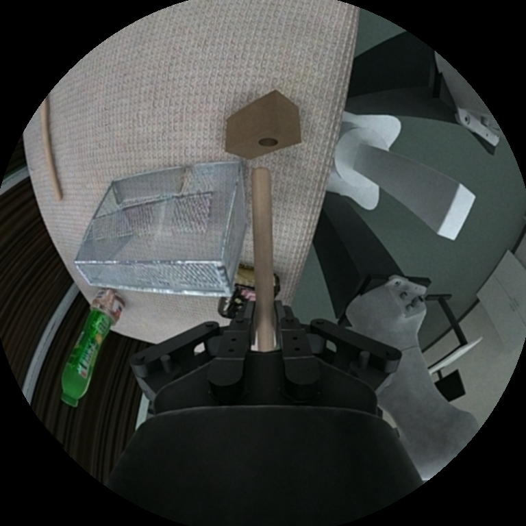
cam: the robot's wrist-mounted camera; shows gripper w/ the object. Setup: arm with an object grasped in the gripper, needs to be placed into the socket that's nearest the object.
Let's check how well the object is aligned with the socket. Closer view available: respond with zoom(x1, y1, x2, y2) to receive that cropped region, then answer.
zoom(210, 120, 330, 240)
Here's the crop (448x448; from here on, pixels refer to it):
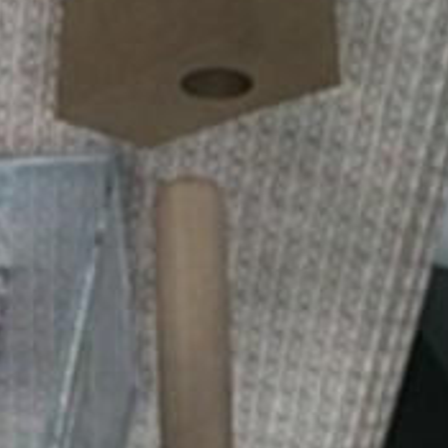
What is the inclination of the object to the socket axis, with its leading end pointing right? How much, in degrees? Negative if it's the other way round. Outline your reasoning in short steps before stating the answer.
Leading end at (188, 181)
30 mm back along its center line: (193, 317)
If it were straight, that would be at (189, 317)
The difference has a component of 3.9 px right
At about 4.88 px/mm, that's 3.9 / 4.88 = 0.8 mm
Its back end leans asin(0.8 / 30) = 2° that way, so its leading end points left
=> -2
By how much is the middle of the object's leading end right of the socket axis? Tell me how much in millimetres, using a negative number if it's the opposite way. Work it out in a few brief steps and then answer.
Leading end at (188, 181), socket at (216, 84)
Gap along the axis ≈ 26.4 mm
Pushed straight in, it lands at (188, 75)
Its miss has a component of 28.1 px left
Scale that way ≈ 4.52 px/mm
Offset = 28.1 / 4.52 = 6.2 mm
=> -6.2
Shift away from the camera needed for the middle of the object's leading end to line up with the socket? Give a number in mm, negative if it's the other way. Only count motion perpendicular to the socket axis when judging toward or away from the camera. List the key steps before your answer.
Leading end at (188, 181), socket at (216, 84)
Gap along the axis ≈ 26.4 mm
Pushed straight in, it lands at (188, 75)
Its miss has a component of 9.2 px toward the camera
Scale that way ≈ 2.02 px/mm
Offset = 9.2 / 2.02 = 4.6 mm
=> 4.6
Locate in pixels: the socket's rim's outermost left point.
(179, 84)
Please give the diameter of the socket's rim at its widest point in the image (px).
73 px
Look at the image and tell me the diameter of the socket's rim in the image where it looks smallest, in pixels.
32 px
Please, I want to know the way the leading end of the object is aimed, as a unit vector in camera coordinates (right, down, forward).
[-0.03, -0.99, -0.14]
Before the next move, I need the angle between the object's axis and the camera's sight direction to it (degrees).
69°
